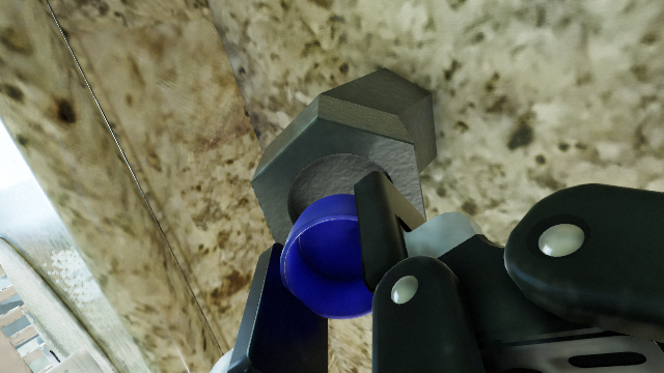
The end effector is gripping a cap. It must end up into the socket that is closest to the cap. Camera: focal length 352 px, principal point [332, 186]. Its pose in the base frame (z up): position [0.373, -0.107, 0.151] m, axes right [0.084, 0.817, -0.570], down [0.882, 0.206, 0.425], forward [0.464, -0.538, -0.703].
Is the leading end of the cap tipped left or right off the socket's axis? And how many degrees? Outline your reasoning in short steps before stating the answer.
Leading end at [343, 238]
10 mm back along its center line: [343, 259]
If it were straight, that would be at [345, 261]
The difference has a component of 2.1 px left
At about 3.99 px/mm, that's 2.1 / 3.99 = 0.5 mm
Its rear end leans asin(0.5 / 10) = 3° that way, so its leading end points right
Final answer: Right, 3°

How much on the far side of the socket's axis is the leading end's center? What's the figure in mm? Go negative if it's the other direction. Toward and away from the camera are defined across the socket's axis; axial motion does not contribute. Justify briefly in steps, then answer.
Leading end at [343, 238], socket at [342, 205]
Gap along the axis ≈ 17.6 mm
Pushed straight in, it lands at [341, 205]
Its miss has a component of 0.4 px away from the camera
Scale that way ≈ 2.68 px/mm
Offset = 0.4 / 2.68 = 0.1 mm
Final answer: 0.1

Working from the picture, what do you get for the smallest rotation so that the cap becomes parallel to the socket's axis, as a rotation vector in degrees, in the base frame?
[-3, 3, -2]

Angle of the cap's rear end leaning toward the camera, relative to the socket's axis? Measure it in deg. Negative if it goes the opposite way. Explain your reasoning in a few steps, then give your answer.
If it were straight, the cap would be seen about 36° from end-on
It's seen about 32° from end-on
Its rear end leans 36 - 32 = 4° toward the camera, so its leading end points away from the camera
Final answer: 4

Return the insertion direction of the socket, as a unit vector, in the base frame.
[0.00, -0.58, -0.81]

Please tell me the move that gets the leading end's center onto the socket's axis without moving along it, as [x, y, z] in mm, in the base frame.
[-0.1, 0.2, -0.1]
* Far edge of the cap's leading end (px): [346, 279]
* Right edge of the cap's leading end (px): [395, 235]
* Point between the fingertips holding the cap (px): [341, 236]
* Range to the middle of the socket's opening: 11.3 cm
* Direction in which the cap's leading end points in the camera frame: [0.05, -0.40, 0.92]
